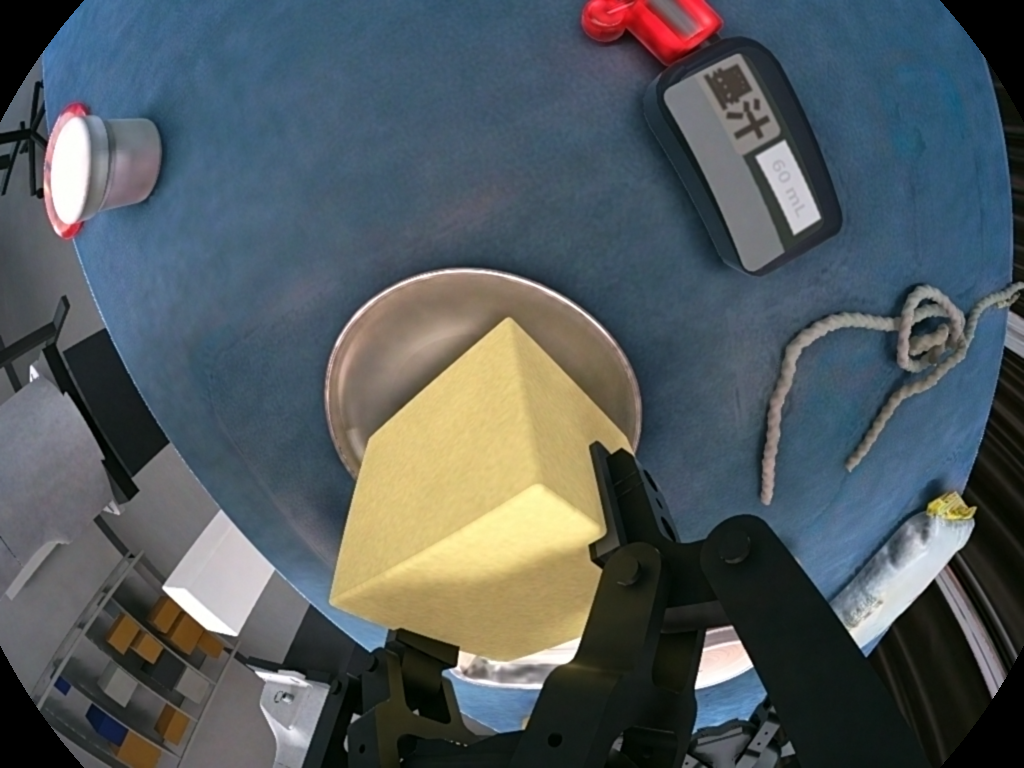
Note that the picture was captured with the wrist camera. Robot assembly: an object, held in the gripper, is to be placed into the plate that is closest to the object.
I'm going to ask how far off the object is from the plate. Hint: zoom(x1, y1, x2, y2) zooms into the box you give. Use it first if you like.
zoom(250, 100, 820, 670)
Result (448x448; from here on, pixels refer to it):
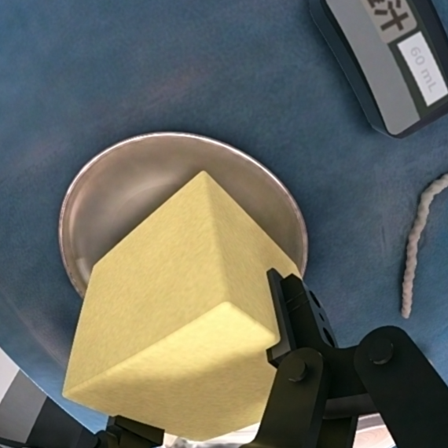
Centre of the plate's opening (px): (175, 266)
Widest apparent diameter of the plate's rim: 244 px
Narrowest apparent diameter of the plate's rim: 206 px
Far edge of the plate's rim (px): (158, 345)
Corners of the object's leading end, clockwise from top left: (93, 265), (203, 168), (296, 264), (192, 330)
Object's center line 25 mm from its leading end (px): (200, 306)
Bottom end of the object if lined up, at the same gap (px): (171, 279)
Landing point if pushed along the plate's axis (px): (199, 253)
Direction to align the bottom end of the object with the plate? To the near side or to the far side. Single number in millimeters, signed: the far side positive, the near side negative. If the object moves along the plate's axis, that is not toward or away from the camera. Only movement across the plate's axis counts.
11.2
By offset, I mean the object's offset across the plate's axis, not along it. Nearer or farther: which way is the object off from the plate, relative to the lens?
Nearer
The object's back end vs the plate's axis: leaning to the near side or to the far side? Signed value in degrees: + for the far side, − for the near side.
4
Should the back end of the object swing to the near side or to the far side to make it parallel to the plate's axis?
Near side
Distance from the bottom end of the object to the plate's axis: 15.2 mm
